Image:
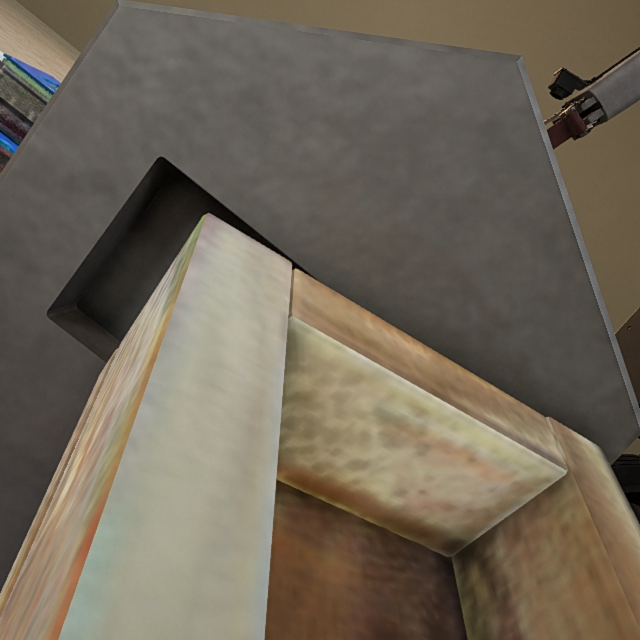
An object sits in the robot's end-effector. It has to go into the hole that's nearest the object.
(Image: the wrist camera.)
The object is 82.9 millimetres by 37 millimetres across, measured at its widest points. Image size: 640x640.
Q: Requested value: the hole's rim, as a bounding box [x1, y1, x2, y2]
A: [44, 153, 498, 566]

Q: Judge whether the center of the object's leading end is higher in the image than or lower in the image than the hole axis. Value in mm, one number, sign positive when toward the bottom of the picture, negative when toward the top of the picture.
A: 3.0

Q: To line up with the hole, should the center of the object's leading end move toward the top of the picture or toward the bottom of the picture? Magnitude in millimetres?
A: up, 3.0 mm

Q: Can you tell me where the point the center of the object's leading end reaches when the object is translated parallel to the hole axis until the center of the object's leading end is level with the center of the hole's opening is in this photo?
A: (361, 384)

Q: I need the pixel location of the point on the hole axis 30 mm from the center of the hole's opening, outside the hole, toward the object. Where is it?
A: (243, 413)

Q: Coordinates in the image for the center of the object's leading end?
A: (362, 412)

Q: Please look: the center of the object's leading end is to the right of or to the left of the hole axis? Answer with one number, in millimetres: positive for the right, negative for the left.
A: 19.1

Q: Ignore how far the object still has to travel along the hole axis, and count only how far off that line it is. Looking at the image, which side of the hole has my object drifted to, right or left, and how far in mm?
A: Right, 19.1 mm

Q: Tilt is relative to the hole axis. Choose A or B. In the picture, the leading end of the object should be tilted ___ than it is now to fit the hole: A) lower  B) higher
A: A

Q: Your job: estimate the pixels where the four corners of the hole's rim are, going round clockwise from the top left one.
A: (159, 153), (498, 424), (370, 566), (44, 315)

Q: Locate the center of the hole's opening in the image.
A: (269, 369)

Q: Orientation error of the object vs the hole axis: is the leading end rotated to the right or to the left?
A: left

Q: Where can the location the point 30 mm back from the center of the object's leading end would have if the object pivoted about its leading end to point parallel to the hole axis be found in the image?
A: (365, 483)

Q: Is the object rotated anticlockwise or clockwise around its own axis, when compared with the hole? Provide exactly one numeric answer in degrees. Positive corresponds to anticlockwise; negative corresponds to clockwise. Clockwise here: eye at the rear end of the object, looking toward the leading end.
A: 3

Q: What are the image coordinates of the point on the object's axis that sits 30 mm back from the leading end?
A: (375, 566)

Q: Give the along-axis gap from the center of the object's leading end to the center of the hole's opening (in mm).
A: 18.6 mm

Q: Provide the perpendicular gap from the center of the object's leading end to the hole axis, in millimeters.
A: 19.3 mm
